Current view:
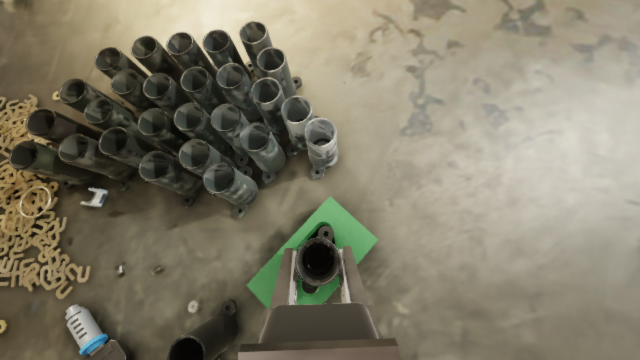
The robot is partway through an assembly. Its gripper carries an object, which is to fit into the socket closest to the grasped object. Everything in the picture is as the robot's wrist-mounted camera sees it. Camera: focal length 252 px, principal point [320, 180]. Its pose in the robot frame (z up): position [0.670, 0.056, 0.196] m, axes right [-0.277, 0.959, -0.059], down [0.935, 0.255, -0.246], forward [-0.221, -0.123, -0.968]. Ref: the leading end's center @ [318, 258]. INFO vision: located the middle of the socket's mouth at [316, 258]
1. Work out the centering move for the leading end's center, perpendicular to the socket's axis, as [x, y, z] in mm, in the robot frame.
[0.4, -1.5, 0.0]
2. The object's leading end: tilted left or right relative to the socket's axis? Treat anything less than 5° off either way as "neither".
neither
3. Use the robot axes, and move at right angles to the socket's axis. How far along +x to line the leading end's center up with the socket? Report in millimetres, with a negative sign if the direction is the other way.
0.4
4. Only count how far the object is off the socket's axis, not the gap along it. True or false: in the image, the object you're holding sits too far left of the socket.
False
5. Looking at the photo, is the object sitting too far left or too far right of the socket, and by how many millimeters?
Too far right, 1.6 mm
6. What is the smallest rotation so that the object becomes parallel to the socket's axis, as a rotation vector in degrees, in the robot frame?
[3, 2, 0]
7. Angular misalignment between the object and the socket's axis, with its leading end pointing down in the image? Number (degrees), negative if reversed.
1
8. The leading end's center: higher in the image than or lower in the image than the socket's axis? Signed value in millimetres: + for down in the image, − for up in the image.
0.1
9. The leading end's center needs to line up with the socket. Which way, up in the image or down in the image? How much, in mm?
0.1 mm up
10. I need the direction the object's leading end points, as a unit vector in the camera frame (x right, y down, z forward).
[0.00, 0.27, 0.96]
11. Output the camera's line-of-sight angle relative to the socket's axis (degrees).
5
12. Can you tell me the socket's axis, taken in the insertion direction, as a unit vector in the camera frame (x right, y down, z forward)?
[0.06, 0.25, 0.97]
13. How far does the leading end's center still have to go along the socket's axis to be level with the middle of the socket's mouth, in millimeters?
Unclear from nearly end-on: about 0 to 12 mm. A side view would help.
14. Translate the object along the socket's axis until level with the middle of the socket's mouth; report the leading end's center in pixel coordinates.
[318, 258]
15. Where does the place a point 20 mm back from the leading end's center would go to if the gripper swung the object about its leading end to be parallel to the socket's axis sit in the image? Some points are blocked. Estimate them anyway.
[315, 260]
